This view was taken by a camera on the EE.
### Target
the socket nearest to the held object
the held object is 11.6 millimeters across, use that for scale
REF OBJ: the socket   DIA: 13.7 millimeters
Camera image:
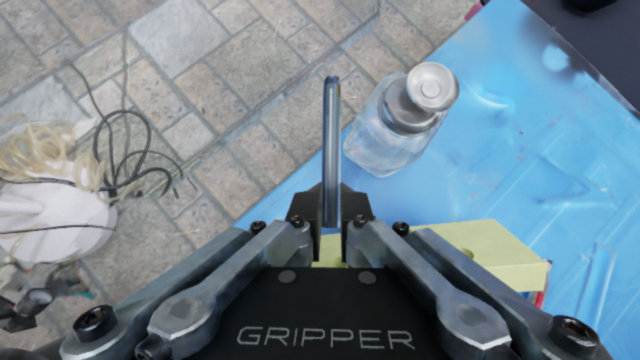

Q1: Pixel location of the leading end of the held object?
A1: (330, 226)
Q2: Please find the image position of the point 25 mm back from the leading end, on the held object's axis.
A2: (331, 184)
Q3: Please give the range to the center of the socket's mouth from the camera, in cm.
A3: 16.5 cm
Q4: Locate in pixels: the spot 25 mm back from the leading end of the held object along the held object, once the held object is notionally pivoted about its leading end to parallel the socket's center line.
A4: (324, 188)
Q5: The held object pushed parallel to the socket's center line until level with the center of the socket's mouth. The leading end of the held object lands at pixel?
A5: (337, 263)
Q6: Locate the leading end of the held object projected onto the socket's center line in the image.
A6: (330, 226)
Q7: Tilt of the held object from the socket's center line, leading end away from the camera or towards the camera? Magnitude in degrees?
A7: 22° towards
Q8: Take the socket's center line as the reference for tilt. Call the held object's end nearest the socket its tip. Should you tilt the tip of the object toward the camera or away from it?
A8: away
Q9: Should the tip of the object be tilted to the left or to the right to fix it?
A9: The tip should be tilted to the right.
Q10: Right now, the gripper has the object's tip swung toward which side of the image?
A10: Left
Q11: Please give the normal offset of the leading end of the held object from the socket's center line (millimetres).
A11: 0.3
